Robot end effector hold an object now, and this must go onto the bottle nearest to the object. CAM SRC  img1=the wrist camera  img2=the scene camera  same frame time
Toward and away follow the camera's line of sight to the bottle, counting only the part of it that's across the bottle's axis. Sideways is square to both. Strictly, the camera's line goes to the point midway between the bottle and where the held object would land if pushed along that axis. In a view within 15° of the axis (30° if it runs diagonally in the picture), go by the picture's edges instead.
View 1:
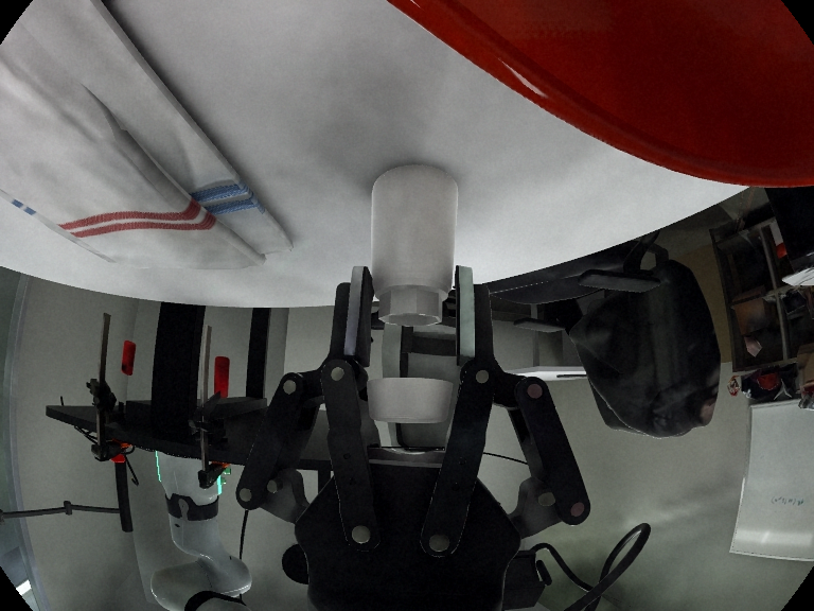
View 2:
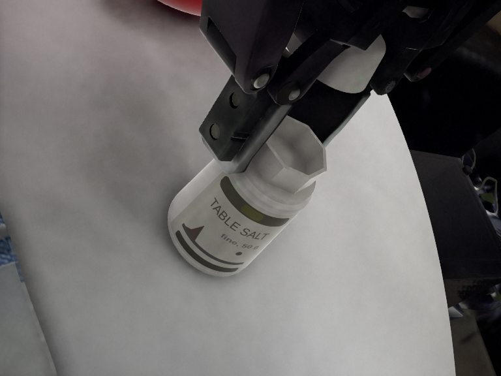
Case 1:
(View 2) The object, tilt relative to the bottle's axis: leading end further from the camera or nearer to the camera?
Nearer

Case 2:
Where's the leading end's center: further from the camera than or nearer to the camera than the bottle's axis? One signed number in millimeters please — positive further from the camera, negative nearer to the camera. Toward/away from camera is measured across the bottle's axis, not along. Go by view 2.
8.2

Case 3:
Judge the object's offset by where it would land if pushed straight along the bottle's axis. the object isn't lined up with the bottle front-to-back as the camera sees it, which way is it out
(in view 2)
back, away from the camera

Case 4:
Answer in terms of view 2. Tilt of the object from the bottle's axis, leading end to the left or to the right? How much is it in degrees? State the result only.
6 degrees right

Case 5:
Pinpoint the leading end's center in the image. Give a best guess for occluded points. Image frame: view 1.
(409, 384)

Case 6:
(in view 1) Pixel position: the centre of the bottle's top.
(410, 320)

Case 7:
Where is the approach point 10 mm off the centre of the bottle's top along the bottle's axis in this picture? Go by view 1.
(410, 342)

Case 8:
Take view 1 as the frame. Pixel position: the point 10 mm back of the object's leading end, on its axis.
(408, 410)

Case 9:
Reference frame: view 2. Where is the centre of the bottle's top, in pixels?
(296, 145)

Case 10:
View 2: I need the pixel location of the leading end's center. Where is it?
(325, 57)

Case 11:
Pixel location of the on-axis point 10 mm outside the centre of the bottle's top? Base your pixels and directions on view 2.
(313, 128)

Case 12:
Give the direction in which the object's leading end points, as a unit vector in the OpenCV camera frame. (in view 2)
[-0.46, 0.62, 0.64]

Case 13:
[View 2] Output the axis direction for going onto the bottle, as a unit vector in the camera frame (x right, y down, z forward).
[-0.51, 0.52, 0.68]

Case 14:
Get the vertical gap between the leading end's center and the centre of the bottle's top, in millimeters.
28.3

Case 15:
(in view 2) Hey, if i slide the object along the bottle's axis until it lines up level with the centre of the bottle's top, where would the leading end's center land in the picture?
(278, 110)

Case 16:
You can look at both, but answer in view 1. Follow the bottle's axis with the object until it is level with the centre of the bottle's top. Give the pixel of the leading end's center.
(411, 311)

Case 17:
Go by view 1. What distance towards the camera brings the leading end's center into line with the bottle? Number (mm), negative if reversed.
-15.8

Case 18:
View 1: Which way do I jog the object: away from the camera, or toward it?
away

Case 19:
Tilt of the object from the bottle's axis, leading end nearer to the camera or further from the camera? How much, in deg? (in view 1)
7 degrees further

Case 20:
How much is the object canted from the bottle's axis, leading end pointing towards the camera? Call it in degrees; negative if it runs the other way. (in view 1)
-7
